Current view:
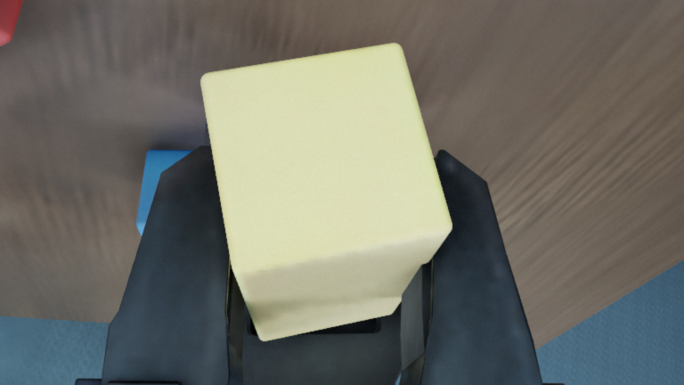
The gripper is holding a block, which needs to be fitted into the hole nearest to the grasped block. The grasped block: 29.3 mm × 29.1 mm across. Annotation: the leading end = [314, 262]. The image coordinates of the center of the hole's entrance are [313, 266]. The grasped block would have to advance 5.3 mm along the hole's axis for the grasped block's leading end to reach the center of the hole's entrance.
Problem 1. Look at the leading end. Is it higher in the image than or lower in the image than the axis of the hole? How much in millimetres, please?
0.4 mm higher

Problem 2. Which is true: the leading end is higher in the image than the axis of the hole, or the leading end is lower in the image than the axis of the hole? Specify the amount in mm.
0.4 mm higher

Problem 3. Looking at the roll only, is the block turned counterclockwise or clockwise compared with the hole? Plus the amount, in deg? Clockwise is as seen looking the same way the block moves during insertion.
11° counterclockwise

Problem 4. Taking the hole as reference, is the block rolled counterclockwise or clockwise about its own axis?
counterclockwise

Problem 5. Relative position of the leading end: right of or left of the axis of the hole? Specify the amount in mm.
0.1 mm right

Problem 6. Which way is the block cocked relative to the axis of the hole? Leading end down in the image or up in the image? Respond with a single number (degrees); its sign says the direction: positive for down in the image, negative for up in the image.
+8

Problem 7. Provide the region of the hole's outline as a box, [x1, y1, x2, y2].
[246, 200, 381, 335]

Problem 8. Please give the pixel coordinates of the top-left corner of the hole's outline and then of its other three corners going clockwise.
[247, 202], [377, 200], [381, 332], [246, 335]

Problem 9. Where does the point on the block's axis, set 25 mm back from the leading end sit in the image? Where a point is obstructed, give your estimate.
[316, 228]

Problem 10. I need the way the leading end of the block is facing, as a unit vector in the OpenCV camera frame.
[-0.06, 0.34, 0.94]

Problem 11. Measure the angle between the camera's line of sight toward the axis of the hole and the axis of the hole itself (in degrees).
6

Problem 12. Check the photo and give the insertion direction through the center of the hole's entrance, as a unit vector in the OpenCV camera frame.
[-0.05, 0.20, 0.98]

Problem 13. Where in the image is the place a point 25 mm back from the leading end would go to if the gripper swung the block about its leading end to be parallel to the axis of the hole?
[315, 248]

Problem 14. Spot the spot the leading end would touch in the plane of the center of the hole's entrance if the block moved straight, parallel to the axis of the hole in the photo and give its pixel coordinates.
[314, 264]
